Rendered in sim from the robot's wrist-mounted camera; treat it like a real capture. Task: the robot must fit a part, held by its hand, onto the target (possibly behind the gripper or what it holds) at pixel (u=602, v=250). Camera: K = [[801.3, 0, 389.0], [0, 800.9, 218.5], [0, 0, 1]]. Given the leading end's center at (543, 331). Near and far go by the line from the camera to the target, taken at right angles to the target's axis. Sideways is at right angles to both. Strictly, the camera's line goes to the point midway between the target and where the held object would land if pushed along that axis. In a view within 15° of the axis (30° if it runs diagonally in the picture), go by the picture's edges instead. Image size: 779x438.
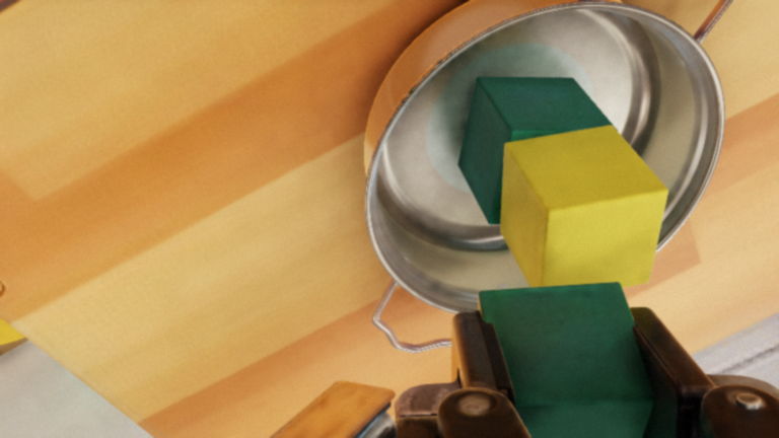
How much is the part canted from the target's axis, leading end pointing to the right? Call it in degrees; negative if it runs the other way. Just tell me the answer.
+11

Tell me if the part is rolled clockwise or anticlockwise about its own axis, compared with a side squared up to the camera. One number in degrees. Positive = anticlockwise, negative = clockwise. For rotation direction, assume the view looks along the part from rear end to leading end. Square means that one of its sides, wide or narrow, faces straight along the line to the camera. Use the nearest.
-13

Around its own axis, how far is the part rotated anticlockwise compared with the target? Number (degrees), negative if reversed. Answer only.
0

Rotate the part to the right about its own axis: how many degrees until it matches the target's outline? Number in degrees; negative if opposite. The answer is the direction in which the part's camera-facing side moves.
0
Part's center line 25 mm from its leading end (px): (567, 431)
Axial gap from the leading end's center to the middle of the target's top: 17.9 mm
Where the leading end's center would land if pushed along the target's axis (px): (515, 277)
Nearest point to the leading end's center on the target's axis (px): (637, 302)
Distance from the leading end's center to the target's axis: 21.5 mm
